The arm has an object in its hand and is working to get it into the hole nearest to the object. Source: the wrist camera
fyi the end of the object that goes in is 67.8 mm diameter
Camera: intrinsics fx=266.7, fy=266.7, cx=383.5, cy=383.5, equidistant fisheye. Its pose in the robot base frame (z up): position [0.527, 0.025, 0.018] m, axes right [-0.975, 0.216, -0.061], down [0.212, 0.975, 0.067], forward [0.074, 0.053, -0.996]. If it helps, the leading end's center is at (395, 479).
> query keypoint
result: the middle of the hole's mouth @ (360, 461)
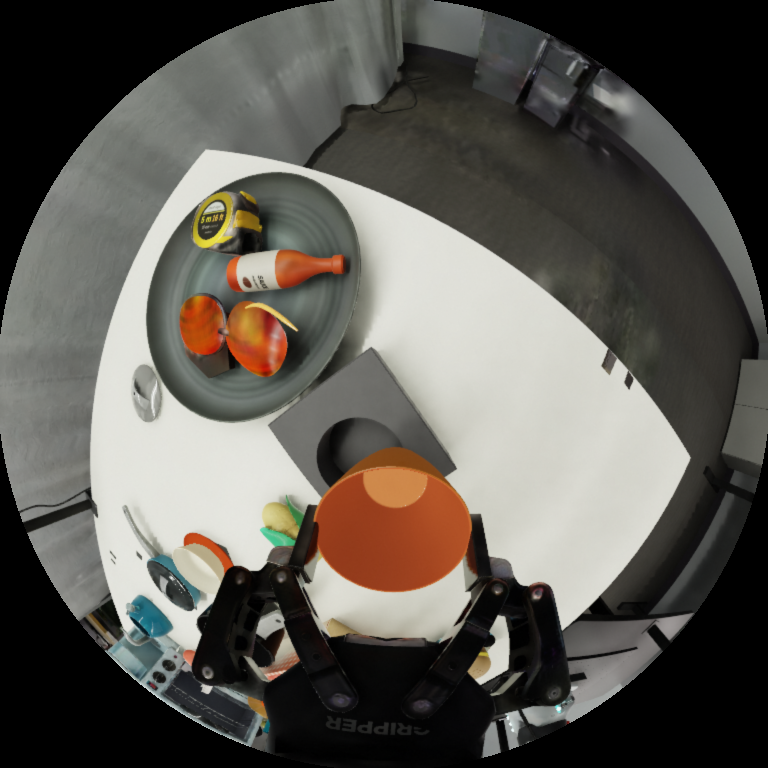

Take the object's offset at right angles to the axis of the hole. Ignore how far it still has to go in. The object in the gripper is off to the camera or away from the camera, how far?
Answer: Away from the camera, 6 mm.
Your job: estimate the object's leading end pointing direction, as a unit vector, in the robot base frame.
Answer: [0.01, 0.03, -1.00]
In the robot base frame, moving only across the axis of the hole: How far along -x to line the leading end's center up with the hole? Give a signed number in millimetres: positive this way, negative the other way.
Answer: -24
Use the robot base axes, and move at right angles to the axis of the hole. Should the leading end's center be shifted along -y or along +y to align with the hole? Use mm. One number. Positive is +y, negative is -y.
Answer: -18
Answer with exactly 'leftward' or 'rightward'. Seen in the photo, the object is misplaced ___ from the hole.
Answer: rightward
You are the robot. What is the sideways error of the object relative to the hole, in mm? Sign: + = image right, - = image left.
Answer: +29 mm
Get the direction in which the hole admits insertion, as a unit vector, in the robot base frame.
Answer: [0.00, 0.00, -1.00]
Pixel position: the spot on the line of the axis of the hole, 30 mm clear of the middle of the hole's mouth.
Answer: (353, 477)
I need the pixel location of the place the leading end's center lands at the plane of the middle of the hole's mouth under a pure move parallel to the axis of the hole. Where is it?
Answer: (395, 477)
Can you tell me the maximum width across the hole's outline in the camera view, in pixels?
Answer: 90
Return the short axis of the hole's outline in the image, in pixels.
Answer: 82
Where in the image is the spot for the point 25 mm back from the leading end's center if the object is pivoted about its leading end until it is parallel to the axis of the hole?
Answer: (394, 494)
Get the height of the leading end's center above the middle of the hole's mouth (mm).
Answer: 3
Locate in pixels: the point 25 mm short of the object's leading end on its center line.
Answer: (394, 493)
